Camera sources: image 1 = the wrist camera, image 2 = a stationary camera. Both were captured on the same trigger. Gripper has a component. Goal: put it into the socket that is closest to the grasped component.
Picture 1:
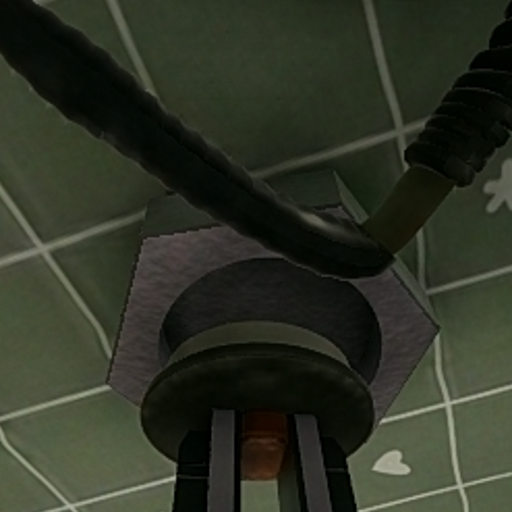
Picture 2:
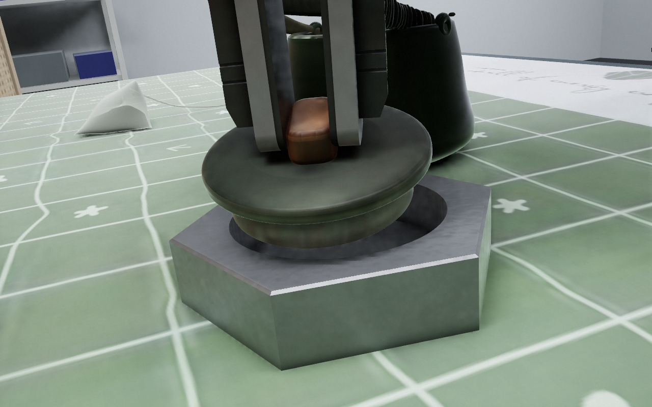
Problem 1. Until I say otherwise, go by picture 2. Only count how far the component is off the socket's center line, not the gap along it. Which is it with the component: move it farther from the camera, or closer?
Move it farther from the camera, 3 mm.
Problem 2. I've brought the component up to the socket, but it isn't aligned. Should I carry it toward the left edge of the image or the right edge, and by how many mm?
The right edge, 4 mm
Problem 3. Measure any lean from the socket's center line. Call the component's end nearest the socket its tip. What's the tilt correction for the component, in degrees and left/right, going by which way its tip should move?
2° left
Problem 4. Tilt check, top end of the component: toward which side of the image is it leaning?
Left
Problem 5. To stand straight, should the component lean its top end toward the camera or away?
away
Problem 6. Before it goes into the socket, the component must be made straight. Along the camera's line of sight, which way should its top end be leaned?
Away from the camera
